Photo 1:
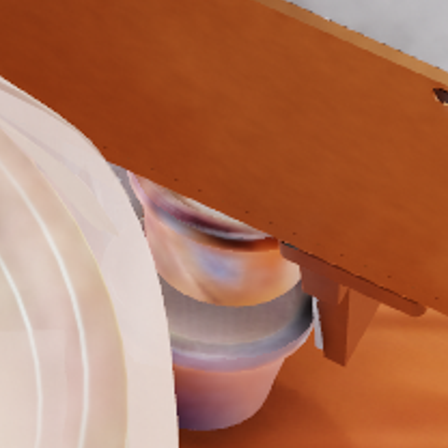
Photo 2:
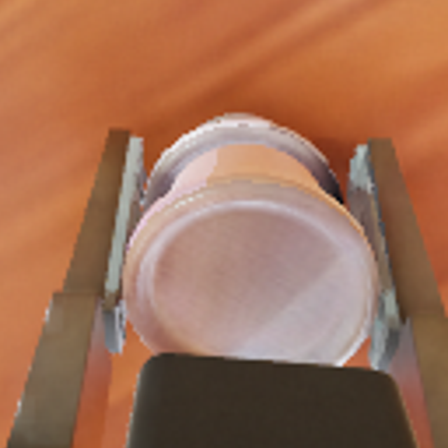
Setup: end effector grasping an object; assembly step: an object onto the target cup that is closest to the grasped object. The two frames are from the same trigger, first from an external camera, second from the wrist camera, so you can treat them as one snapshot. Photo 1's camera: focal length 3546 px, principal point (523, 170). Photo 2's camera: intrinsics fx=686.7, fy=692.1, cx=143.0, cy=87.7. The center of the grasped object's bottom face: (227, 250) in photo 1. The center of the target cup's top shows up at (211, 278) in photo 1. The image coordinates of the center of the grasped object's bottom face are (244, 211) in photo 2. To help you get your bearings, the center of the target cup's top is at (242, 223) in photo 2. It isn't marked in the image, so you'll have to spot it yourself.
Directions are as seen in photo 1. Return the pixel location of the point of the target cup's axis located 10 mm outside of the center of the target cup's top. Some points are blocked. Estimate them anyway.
(220, 238)
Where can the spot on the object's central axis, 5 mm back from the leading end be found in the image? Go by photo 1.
(230, 232)
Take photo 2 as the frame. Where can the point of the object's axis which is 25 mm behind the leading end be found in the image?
(248, 294)
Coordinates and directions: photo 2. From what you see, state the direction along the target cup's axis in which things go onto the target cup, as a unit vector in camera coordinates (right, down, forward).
[0.11, -0.28, 0.96]
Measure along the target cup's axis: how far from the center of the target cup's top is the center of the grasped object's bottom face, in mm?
4 mm
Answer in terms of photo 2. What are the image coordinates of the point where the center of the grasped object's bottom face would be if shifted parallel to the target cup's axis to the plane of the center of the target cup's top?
(244, 203)
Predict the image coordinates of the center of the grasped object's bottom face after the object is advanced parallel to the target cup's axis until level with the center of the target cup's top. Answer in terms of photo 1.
(223, 265)
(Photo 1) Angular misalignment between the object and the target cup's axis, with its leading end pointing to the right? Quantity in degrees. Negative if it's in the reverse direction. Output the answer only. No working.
2
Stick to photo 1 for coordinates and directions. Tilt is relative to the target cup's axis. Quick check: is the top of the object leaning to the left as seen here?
Yes.
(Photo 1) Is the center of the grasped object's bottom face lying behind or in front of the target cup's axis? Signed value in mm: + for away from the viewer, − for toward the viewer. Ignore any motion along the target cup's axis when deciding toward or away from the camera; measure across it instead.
4
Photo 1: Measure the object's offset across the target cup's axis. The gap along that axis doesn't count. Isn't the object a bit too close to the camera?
No
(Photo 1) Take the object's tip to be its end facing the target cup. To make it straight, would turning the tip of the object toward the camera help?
Yes
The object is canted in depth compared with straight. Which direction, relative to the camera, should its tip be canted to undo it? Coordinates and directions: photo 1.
Toward the camera
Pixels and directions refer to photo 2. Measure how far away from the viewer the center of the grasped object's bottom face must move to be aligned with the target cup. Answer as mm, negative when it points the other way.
4
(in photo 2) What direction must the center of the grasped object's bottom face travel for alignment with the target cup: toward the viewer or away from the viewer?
away
